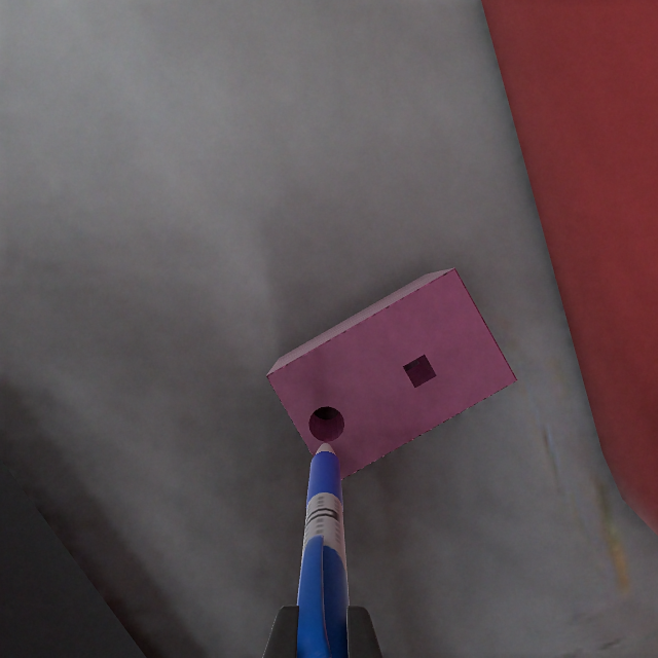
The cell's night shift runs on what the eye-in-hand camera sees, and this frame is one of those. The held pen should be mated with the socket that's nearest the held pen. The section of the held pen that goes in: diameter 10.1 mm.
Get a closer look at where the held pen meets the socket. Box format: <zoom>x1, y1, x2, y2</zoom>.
<zoom>270, 380, 410, 520</zoom>
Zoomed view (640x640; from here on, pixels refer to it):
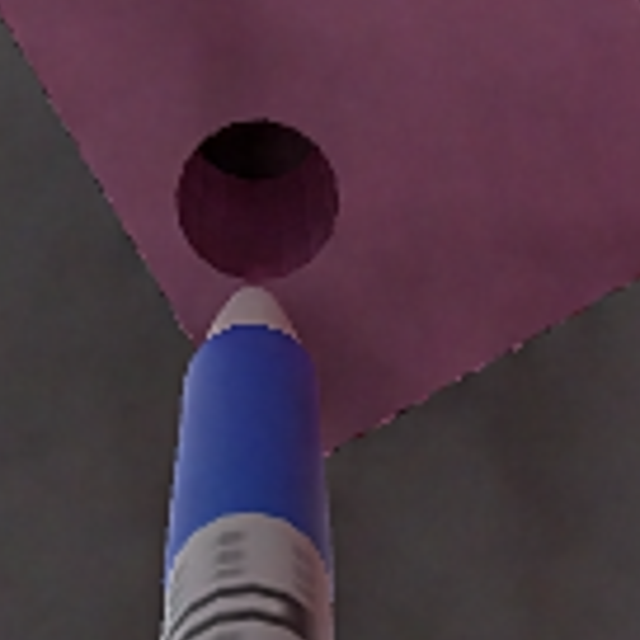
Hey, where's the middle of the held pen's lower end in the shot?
[252, 311]
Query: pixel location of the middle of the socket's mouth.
[257, 200]
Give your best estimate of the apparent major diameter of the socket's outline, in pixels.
165 px
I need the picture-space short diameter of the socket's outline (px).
159 px
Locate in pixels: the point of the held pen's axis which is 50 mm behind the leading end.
[249, 525]
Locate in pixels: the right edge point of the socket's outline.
[339, 200]
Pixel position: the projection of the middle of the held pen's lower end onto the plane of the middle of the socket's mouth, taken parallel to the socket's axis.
[252, 301]
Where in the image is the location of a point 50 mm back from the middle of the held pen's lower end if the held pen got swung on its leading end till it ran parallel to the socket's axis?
[254, 527]
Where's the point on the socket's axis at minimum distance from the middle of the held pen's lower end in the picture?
[257, 209]
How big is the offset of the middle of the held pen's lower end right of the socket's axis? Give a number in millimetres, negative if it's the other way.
0
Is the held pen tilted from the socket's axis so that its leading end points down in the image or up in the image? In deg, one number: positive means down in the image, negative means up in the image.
0
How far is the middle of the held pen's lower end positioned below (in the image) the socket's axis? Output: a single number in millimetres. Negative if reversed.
9
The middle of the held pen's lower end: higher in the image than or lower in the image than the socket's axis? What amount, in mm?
lower, 9 mm
